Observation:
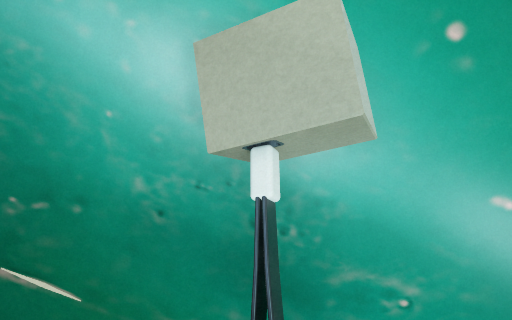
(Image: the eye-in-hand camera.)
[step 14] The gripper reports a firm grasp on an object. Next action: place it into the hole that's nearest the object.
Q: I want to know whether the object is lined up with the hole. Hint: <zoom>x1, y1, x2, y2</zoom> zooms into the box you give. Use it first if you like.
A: <zoom>230, 120, 330, 220</zoom>
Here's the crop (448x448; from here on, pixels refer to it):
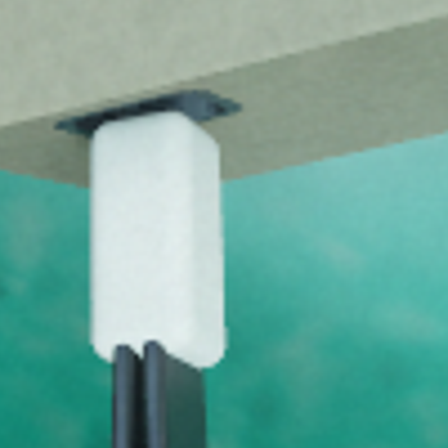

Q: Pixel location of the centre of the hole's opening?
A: [150, 117]

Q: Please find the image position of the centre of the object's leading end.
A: [155, 127]

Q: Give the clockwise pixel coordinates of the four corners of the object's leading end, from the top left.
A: [84, 118], [182, 100], [224, 136], [131, 152]

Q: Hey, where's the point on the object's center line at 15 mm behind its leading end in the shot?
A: [158, 312]

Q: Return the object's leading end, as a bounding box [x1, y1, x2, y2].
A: [84, 100, 224, 152]

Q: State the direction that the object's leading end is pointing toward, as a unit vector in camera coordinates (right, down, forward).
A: [-0.01, -0.95, 0.33]

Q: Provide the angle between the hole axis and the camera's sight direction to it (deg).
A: 78.3

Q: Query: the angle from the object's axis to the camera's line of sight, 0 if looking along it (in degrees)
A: 69.1

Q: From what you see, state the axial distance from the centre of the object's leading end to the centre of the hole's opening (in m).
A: 0.0009

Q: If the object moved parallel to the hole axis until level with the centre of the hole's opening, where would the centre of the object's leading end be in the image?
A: [153, 116]

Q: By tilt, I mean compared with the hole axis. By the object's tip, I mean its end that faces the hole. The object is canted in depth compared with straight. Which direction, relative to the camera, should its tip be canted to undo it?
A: Toward the camera

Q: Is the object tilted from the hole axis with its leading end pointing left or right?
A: Right

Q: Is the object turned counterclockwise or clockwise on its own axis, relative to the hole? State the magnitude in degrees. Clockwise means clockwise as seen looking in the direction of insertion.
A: 1.0 degrees counterclockwise

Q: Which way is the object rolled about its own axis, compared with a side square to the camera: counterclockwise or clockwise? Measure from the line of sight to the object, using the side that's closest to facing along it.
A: Counterclockwise
